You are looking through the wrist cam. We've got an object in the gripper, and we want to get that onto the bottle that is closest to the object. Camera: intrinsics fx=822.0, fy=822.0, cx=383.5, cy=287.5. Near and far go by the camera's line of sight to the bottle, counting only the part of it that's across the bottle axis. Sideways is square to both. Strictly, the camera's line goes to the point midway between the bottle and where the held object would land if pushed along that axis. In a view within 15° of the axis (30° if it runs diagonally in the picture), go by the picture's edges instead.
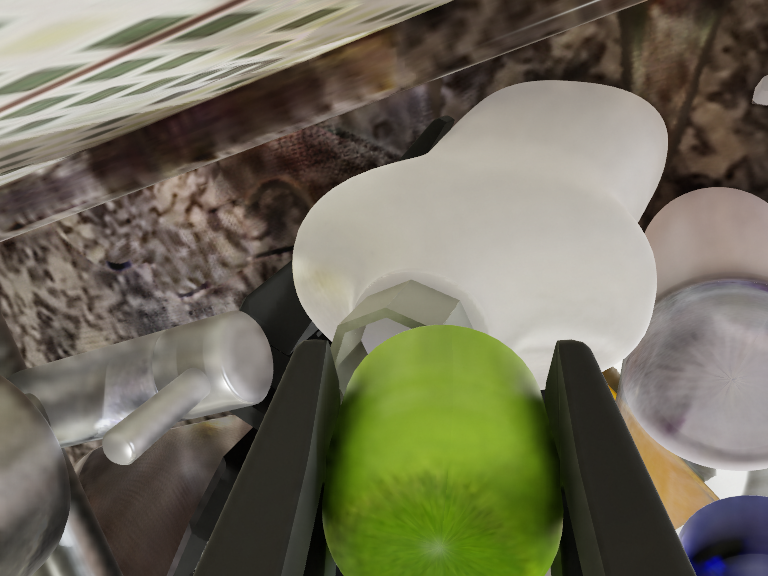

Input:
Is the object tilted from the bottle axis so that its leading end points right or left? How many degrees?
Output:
10 deg left

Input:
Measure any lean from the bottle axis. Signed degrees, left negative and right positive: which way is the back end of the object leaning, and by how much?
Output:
+10°

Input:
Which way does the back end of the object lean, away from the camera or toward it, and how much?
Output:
Toward the camera, 10 degrees.

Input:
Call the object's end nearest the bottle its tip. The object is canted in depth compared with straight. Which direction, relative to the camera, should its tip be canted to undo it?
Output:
Toward the camera
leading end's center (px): (442, 418)
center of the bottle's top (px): (390, 377)
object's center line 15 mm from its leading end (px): (441, 474)
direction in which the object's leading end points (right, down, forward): [0.07, -0.27, 0.96]
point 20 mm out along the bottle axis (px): (341, 445)
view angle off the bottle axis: 31 deg
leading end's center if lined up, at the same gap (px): (369, 406)
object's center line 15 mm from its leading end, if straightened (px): (410, 479)
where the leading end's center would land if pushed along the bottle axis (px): (459, 387)
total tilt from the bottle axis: 14 deg
